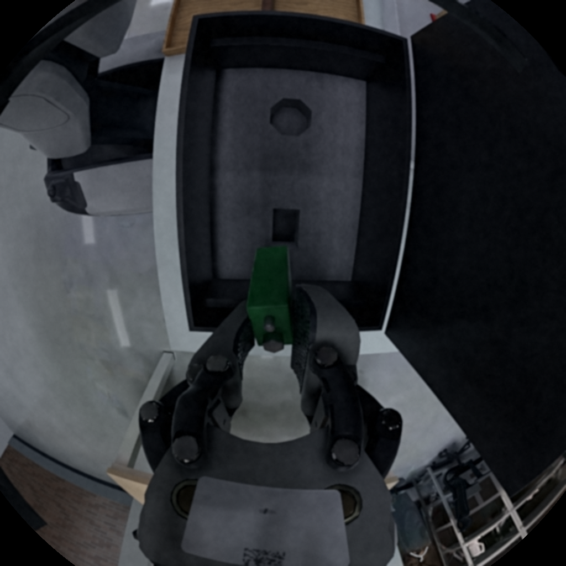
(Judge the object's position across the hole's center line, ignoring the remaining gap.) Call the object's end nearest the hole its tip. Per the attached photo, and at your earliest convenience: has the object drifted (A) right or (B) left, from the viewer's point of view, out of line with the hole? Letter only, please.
B

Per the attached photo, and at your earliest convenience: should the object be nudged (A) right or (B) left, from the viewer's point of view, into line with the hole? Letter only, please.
A

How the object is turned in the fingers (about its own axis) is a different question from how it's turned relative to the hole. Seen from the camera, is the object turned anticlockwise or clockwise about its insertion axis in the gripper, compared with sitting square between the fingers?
Anticlockwise

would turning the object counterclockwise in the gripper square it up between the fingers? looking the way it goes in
no

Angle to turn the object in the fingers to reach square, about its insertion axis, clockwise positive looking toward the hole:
+7°

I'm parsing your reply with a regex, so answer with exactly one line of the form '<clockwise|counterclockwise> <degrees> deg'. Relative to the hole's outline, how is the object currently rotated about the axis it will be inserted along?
counterclockwise 9 deg

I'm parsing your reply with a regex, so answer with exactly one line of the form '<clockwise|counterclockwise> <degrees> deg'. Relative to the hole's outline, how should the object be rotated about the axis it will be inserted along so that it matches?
clockwise 9 deg

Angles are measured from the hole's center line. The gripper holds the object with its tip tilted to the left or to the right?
The tip is tilted to the right.

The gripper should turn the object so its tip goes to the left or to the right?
So the tip goes to the left.

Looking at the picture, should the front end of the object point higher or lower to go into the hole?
lower

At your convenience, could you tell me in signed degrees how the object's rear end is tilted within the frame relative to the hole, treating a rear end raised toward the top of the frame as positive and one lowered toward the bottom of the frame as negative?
-17°

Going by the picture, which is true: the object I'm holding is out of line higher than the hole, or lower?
lower

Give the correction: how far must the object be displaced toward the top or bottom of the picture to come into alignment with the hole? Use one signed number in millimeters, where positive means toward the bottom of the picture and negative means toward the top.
-15.8 mm
